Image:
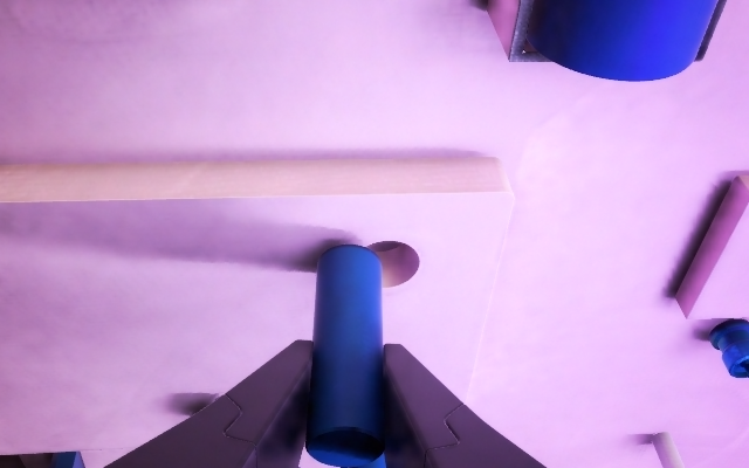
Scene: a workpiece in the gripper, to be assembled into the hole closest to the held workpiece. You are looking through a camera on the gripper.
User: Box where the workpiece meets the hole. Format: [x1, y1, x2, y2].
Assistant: [190, 98, 560, 468]
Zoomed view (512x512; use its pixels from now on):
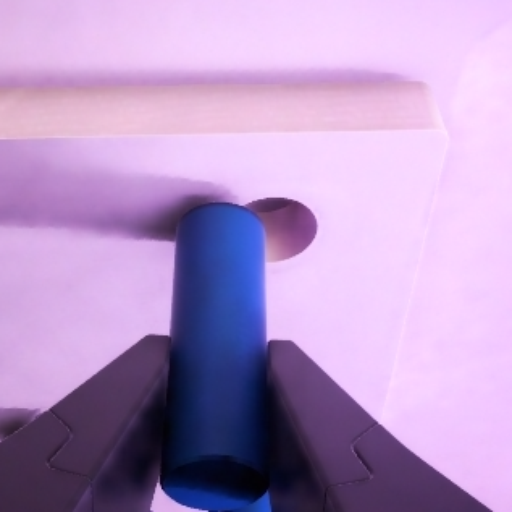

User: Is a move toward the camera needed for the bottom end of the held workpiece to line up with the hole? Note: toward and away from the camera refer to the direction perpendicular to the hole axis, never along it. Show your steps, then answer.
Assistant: Leading end at (220, 230), hole at (270, 231)
Gap along the axis ≈ 3.6 mm
Pushed straight in, it lands at (219, 216)
Its miss has a component of 20.5 px toward the camera
Scale that way ≈ 3.81 px/mm
Offset = 20.5 / 3.81 = 5.4 mm
Answer: no

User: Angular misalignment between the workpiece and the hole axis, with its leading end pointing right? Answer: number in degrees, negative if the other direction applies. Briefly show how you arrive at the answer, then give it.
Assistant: Leading end at (220, 230)
30 mm back along its center line: (217, 371)
If it were straight, that would be at (232, 368)
The difference has a component of 15.7 px left
At about 6.36 px/mm, that's 15.7 / 6.36 = 2.5 mm
Its rear end leans asin(2.5 / 30) = 5° that way, so its leading end points right
Answer: +5

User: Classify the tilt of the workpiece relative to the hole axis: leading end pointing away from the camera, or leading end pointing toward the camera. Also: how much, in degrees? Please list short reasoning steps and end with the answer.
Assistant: If it were straight, the workpiece would be seen about 46° from end-on
It's seen about 47° from end-on
Its rear end leans 47 - 46 = 1° away from the camera, so its leading end points toward the camera
Answer: toward, 1°

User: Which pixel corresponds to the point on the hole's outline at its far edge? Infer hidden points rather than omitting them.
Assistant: (273, 262)

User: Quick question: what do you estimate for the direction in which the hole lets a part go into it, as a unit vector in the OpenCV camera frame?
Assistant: [-0.09, -0.69, 0.72]

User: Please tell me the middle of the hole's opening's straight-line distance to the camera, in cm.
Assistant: 18.3 cm

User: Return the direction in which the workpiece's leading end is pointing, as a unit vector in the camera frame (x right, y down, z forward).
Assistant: [-0.01, -0.71, 0.71]

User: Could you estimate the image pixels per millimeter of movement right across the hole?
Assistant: 5.4
